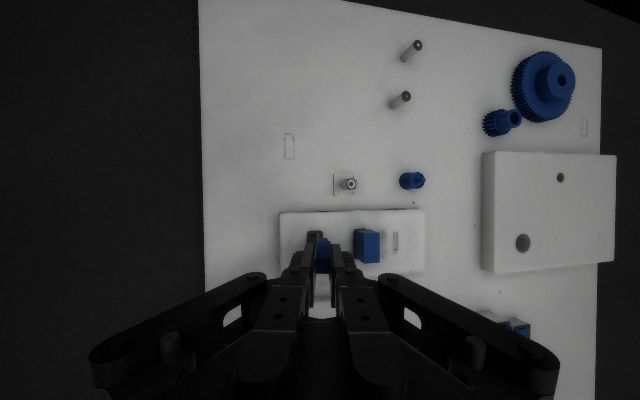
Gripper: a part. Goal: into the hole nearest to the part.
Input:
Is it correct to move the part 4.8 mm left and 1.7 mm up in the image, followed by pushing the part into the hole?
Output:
Not yet. Tilt the part's rear end 14° right and 8° up in the image, pivoting on its leading end. Then make that move, and guide it straight in.
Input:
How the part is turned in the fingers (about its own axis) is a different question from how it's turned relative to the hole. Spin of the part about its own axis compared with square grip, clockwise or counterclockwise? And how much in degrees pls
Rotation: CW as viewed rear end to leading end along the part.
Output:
clockwise, 2°
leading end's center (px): [322, 249]
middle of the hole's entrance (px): [315, 247]
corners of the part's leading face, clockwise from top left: [318, 237], [327, 238], [326, 262], [317, 261]
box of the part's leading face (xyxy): [317, 237, 327, 262]
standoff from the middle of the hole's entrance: 3.3 mm
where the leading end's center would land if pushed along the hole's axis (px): [321, 248]
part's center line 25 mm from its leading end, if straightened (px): [332, 259]
